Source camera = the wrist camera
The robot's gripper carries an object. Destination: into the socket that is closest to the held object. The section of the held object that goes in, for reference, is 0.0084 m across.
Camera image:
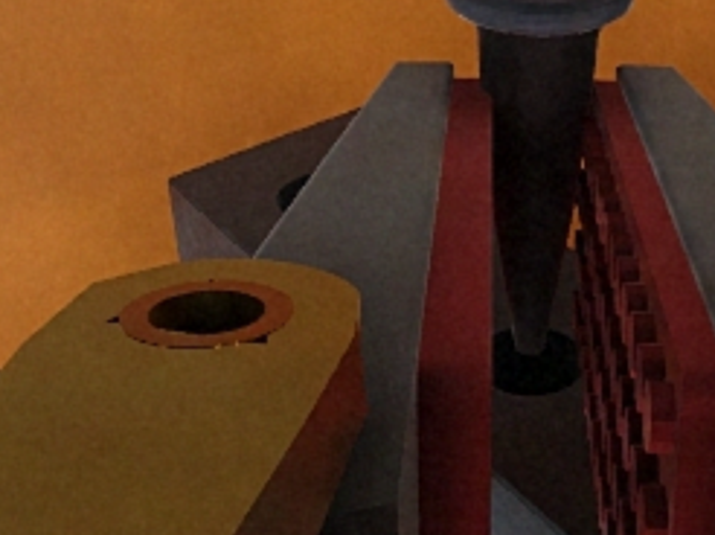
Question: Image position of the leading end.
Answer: (529, 349)
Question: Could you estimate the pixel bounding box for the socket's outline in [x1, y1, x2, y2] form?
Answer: [474, 326, 585, 396]
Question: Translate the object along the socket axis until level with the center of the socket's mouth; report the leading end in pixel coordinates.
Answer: (528, 399)
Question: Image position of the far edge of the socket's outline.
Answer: (530, 326)
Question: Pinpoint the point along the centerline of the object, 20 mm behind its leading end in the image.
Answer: (535, 141)
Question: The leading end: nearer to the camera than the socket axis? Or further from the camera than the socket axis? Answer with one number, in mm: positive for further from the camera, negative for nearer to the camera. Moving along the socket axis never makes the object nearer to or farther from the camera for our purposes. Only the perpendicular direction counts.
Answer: -5.5
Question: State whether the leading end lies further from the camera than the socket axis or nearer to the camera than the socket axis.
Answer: nearer
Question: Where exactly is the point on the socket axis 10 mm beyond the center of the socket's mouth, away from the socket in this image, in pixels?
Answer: (532, 269)
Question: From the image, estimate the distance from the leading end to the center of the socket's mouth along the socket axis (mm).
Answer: 5.6
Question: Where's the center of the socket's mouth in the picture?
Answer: (529, 360)
